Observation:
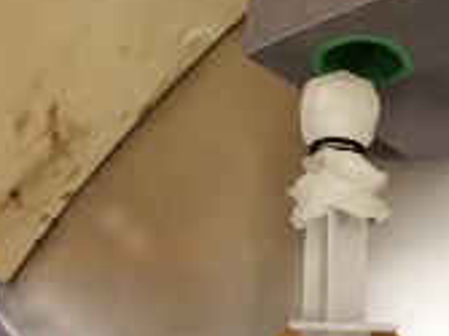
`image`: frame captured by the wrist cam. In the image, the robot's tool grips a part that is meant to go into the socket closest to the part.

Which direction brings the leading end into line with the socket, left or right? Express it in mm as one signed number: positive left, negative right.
-5
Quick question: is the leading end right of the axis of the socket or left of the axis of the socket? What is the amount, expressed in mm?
left, 5 mm
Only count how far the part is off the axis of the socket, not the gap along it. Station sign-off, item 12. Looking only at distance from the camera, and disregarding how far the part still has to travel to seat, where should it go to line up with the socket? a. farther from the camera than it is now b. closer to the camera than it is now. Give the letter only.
b
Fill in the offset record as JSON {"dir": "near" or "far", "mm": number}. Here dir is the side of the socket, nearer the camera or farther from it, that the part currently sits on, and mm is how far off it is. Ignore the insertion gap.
{"dir": "far", "mm": 2}
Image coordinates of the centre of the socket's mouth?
[362, 64]
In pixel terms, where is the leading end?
[340, 80]
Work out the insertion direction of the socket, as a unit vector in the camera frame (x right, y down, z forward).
[0.02, -0.98, 0.20]
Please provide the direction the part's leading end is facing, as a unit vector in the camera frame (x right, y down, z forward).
[0.02, -0.98, 0.20]
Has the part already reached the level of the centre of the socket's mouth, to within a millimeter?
no
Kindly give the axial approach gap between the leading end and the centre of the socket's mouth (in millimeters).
4 mm
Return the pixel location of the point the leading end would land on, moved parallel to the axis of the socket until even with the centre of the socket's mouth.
[341, 67]
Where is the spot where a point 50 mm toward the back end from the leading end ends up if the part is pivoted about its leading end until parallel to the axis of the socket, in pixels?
[336, 283]
